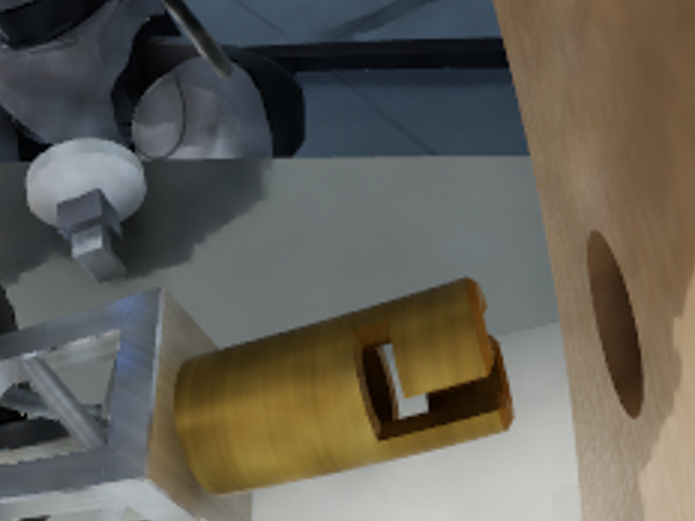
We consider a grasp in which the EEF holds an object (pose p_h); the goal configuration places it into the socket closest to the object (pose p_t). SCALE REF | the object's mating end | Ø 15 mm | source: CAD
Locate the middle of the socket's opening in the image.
(614,324)
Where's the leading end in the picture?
(496,351)
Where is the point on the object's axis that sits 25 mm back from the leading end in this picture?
(253,415)
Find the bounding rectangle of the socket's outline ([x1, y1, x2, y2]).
[587, 230, 643, 418]
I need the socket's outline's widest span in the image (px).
193 px
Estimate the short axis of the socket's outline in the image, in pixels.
39 px
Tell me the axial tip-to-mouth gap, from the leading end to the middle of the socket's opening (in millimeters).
11.9 mm
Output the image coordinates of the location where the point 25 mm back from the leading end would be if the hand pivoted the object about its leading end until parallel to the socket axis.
(241,404)
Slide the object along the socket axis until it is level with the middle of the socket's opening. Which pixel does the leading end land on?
(617,319)
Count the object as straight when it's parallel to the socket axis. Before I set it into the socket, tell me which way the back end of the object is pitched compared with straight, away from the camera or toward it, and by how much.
Away from the camera by 7.1°
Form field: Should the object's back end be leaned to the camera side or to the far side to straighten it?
The back end should be leaned 7.1° to the camera side.
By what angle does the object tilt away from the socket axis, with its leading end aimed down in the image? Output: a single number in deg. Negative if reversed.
-3.0
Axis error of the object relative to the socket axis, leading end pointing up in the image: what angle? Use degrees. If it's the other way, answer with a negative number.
3.0
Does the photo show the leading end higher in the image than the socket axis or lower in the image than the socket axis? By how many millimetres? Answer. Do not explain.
Higher, 0.4 mm
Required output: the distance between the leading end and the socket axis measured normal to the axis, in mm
2.0 mm
